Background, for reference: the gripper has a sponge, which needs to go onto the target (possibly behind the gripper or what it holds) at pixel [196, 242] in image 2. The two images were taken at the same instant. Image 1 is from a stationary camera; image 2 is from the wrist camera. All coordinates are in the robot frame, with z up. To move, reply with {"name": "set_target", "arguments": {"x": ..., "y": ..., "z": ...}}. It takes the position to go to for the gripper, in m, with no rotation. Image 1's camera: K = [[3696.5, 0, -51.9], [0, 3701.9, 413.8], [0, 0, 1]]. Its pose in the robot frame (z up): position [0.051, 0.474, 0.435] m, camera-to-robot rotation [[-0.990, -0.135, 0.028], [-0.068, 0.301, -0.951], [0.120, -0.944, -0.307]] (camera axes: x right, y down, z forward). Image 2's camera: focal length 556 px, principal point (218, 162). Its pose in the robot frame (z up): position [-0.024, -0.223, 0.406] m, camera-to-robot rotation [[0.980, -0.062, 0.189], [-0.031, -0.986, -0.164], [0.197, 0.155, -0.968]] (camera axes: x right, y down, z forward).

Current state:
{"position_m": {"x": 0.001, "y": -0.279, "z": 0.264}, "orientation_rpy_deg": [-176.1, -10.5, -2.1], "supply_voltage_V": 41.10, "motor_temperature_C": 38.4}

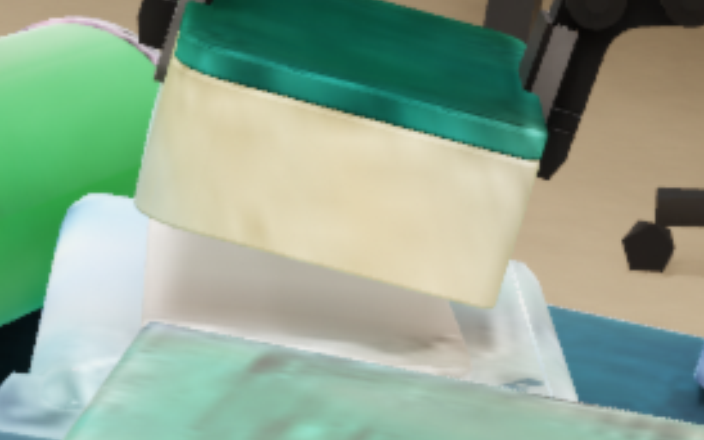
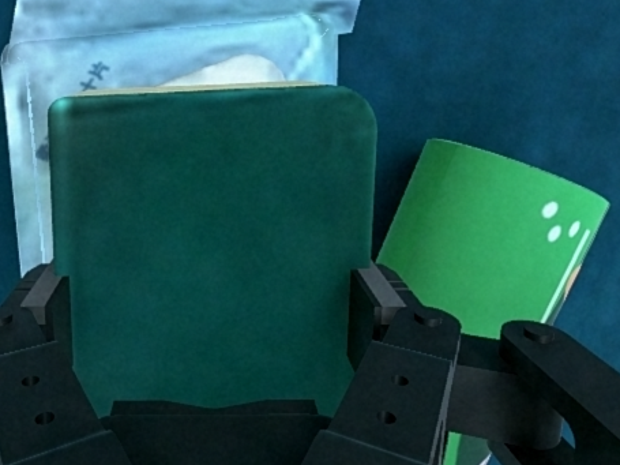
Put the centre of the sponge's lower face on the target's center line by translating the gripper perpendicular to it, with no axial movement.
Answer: {"name": "set_target", "arguments": {"x": 0.001, "y": -0.279, "z": 0.264}}
